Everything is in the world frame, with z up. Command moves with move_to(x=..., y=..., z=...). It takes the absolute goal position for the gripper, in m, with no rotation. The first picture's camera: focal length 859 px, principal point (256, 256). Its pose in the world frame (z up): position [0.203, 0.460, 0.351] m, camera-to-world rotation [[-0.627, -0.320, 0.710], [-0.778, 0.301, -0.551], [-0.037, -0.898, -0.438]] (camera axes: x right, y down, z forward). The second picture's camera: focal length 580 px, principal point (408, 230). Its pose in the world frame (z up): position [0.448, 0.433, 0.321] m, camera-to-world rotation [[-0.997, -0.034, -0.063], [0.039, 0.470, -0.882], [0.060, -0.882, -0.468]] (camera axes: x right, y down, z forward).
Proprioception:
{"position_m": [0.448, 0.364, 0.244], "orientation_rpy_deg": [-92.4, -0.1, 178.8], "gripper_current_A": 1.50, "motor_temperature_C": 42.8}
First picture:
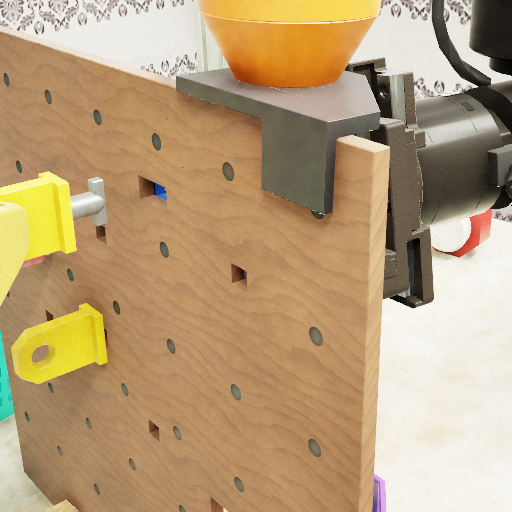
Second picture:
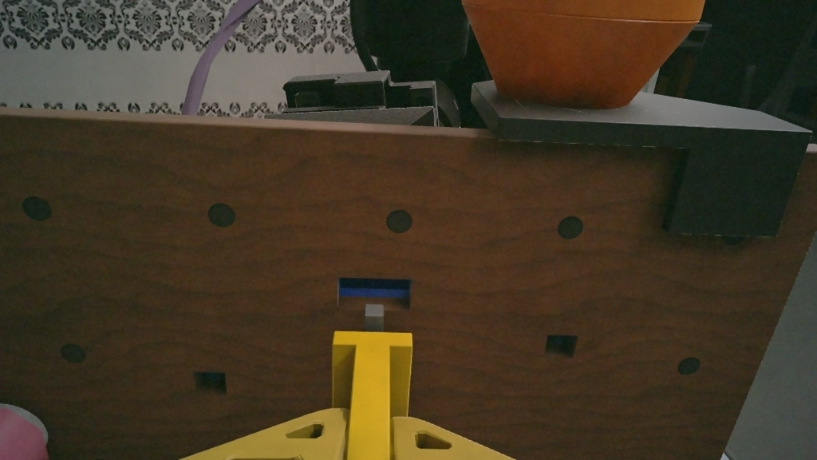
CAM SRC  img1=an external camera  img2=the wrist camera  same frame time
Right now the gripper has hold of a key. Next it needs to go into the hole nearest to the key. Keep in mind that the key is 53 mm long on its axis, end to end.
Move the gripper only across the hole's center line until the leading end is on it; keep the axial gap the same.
move_to(x=0.448, y=0.364, z=0.242)

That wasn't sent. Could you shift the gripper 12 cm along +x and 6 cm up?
move_to(x=0.568, y=0.364, z=0.304)
